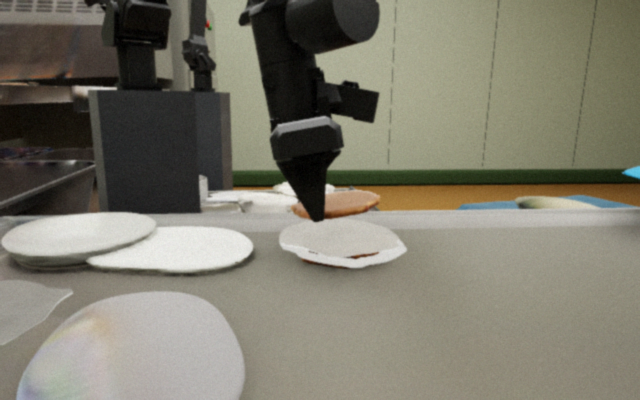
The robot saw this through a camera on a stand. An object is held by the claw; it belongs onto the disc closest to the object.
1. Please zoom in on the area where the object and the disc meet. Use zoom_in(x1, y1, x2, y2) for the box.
zoom_in(240, 130, 450, 340)
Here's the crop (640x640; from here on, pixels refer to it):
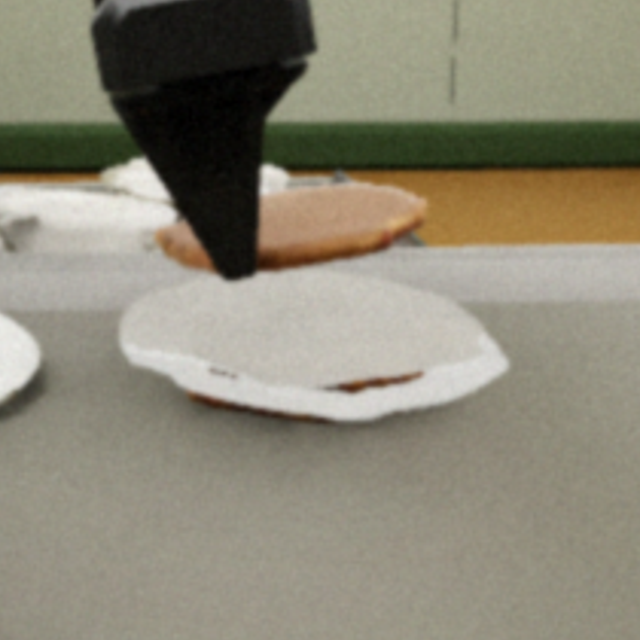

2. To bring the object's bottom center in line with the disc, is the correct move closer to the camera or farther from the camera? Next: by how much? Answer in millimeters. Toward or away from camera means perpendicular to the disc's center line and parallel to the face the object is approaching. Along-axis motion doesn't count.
Can't tell exactly from this view: probably between 13 mm closer and 3 mm farther. A closer look or another angle would help.

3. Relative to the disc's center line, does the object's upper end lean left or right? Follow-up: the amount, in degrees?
Left, 9.8 deg

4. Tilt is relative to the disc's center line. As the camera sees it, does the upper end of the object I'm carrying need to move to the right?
Yes

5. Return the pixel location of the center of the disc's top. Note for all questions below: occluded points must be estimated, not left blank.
[302, 318]

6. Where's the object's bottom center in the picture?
[289, 235]

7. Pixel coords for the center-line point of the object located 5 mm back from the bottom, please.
[287, 222]

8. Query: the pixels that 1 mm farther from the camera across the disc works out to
0.9

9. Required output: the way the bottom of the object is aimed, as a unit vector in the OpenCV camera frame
[0.16, 0.96, 0.23]

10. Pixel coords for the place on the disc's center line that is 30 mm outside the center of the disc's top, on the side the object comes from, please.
[304, 237]

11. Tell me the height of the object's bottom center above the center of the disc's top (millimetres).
29 mm

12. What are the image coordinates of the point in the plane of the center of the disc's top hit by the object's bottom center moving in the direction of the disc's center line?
[288, 312]
